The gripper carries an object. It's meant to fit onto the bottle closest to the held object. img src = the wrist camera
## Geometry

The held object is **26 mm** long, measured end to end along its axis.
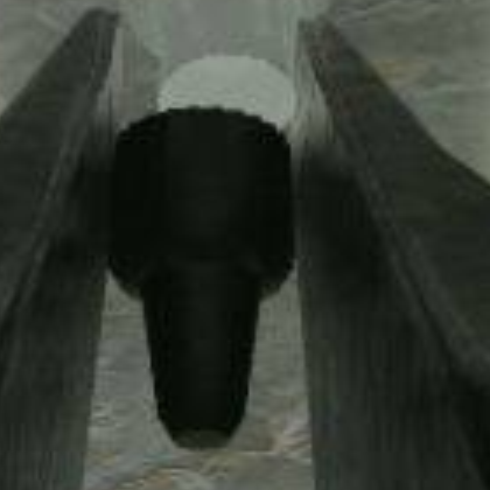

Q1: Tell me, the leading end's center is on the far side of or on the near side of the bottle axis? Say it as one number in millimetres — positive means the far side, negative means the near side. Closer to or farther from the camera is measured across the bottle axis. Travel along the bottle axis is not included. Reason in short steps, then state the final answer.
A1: Leading end at (201, 150), bottle at (226, 102)
Gap along the axis ≈ 2.7 mm
Pushed straight on, it lands at (201, 126)
Its miss has a component of 24.0 px to the far side
Scale that way ≈ 7.96 px/mm
Offset = 24.0 / 7.96 = 3.0 mm
=> 3.0
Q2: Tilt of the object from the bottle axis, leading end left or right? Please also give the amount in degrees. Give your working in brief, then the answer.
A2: Leading end at (201, 150)
20 mm back along its center line: (201, 373)
If it were straight, that would be at (200, 345)
The difference has a component of 0.0 px left
At about 12.88 px/mm, that's 0.0 / 12.88 = 0.0 mm
Its tail end leans asin(0.0 / 20) = 0° that way
=> 0 deg
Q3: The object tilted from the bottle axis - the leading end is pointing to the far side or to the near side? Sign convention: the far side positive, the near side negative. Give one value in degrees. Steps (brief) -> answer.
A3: Leading end at (201, 150)
20 mm back along its center line: (201, 373)
If it were straight, that would be at (200, 345)
The difference has a component of 33.6 px to the far side
At about 7.52 px/mm, that's 33.6 / 7.52 = 4.5 mm
Its tail end leans asin(4.5 / 20) = 13° that way, so its leading end points to the near side
=> -13
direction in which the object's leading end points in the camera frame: [-0.03, -0.83, 0.56]
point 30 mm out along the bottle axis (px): (230, 403)
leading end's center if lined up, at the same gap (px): (227, 126)
